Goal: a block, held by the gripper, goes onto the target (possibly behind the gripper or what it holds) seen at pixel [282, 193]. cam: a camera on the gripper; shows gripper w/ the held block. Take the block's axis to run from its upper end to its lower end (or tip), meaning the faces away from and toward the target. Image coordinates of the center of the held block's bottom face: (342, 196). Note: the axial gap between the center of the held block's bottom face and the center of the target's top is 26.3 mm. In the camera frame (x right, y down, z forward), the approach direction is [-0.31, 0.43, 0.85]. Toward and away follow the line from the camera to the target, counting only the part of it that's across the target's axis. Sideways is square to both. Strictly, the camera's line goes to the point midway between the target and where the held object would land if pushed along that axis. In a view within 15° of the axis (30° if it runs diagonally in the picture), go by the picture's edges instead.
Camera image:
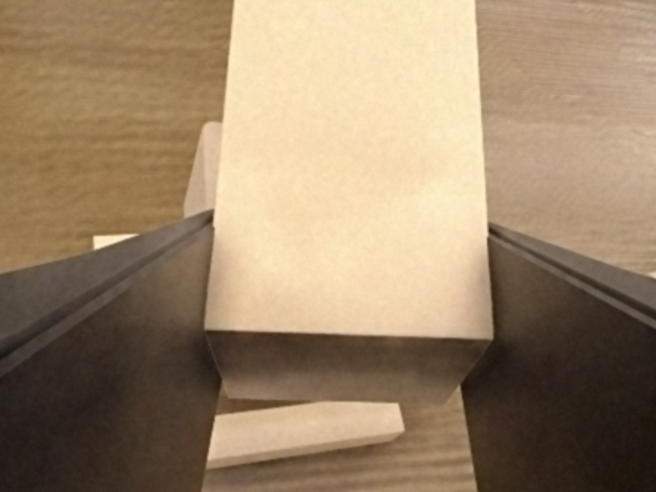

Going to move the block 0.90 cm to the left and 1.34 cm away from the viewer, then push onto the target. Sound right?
Not yet. Tilt the block's upper end 12 degrees to the right and 9 degrees away from the viewer, pivoting on its lower end. Twist it 7 degrees anticlockwise, as seen from its upper end. Then make that move, and guide it straight on.

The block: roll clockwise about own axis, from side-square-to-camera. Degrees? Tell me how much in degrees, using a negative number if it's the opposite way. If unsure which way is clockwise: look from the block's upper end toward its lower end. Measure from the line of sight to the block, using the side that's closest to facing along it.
-4

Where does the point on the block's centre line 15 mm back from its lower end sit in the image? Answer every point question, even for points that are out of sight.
(348, 142)

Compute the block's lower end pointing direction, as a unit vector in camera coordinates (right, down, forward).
[-0.07, 0.39, 0.92]

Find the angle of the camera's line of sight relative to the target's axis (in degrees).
34 degrees

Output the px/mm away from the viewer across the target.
4.5

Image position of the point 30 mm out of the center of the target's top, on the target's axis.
(327, 91)

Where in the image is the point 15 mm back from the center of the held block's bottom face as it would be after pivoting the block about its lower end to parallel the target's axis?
(375, 138)

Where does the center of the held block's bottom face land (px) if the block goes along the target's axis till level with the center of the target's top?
(299, 272)
